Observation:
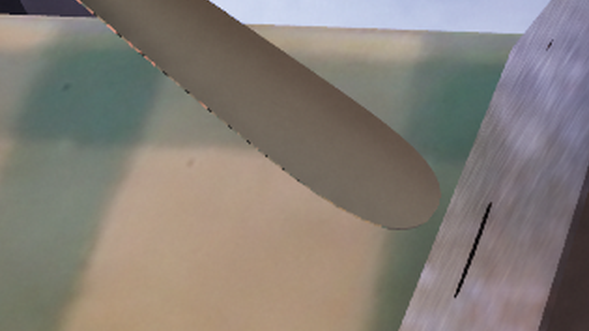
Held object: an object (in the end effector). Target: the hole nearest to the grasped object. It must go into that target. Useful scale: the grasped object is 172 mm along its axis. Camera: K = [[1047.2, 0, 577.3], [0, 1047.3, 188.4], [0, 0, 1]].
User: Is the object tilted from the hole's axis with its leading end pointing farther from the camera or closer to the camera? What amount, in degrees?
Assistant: 12 deg closer
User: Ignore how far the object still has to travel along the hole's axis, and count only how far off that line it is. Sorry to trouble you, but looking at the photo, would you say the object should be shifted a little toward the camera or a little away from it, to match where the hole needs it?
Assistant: away
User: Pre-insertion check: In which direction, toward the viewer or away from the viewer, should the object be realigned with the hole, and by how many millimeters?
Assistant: Away from the viewer, 2.3 mm
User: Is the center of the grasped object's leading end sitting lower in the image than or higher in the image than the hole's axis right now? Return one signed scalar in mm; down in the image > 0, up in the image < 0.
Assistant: -1.3
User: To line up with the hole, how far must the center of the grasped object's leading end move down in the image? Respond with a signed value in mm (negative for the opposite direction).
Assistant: 1.3
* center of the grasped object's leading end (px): x=432, y=214
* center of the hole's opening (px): x=474, y=247
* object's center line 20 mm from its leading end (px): x=309, y=126
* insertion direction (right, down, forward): [0.84, 0.47, 0.27]
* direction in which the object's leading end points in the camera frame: [0.81, 0.58, 0.05]
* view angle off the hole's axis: 78 deg
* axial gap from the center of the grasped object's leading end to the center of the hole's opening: 7.7 mm
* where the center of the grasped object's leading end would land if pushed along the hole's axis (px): x=482, y=240
